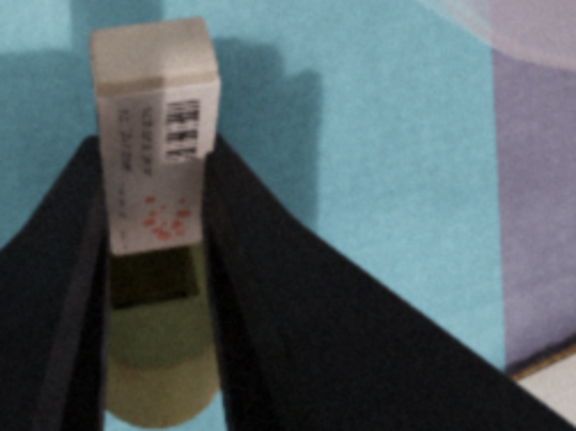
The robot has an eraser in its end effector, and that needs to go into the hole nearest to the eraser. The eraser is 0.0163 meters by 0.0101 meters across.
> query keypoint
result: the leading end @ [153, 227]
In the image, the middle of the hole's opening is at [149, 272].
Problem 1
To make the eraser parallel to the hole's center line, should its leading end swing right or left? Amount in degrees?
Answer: right, 1 degree
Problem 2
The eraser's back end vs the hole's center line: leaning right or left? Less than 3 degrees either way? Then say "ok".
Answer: ok
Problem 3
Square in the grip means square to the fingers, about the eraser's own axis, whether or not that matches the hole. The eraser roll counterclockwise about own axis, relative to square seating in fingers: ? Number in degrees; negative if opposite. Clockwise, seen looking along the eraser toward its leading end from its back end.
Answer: +7
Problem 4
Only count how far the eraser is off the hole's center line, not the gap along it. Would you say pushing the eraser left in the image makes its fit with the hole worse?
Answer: No
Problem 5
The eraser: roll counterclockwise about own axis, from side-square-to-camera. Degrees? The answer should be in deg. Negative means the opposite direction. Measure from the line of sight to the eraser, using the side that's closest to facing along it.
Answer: +9
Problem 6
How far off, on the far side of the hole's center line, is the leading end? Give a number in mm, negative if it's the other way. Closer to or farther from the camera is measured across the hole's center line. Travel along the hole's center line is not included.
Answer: -3
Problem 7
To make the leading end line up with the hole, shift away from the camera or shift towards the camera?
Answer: away
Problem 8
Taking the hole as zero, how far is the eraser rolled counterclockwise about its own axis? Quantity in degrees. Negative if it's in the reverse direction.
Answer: 0
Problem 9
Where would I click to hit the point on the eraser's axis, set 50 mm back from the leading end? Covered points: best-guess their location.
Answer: [152, 51]
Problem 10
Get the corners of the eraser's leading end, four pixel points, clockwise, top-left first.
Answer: [107, 210], [190, 197], [201, 244], [114, 258]
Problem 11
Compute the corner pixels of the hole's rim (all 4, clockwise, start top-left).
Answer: [100, 251], [187, 236], [200, 295], [107, 311]
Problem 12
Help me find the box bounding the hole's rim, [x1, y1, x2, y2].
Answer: [100, 236, 200, 311]
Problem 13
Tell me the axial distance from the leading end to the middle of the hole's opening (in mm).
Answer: 27 mm
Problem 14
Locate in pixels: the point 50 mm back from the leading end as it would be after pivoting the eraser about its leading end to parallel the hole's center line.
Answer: [143, 51]
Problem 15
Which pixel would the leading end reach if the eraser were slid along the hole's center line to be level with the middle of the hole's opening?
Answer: [156, 285]
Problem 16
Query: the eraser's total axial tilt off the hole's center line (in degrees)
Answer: 1 degree
